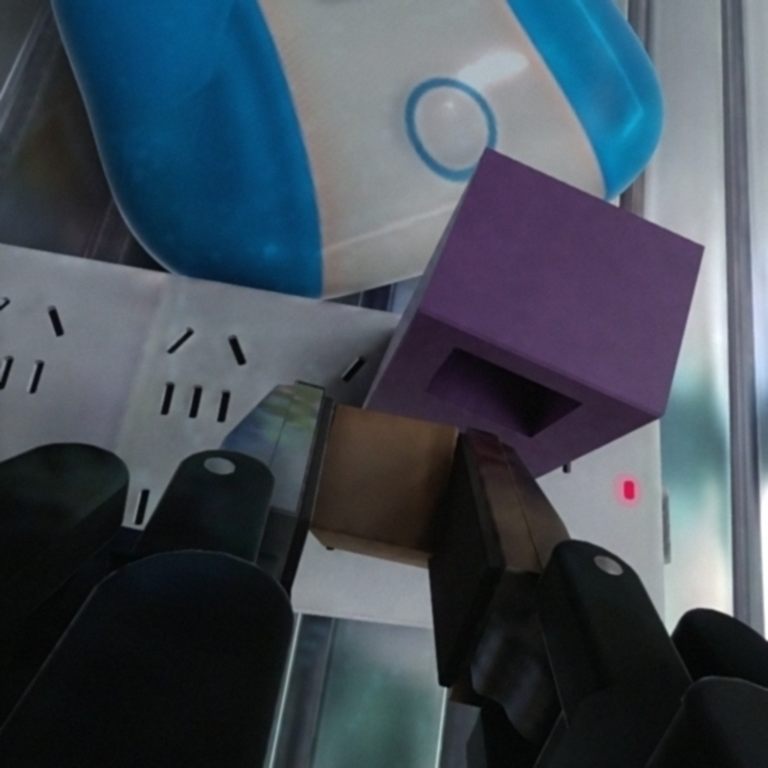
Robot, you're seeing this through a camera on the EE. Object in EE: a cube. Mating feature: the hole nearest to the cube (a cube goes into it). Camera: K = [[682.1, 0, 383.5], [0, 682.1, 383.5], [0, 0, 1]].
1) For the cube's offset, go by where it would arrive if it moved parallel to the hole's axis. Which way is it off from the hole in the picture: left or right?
Left
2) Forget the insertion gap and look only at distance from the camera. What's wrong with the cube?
Too far from the camera.
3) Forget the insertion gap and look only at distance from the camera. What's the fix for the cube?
Move it toward the camera.
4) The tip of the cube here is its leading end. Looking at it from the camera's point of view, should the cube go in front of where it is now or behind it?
front
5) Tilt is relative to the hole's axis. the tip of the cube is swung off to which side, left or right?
left
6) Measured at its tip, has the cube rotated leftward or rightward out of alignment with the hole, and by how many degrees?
Leftward, 9°
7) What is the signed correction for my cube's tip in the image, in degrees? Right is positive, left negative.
9°
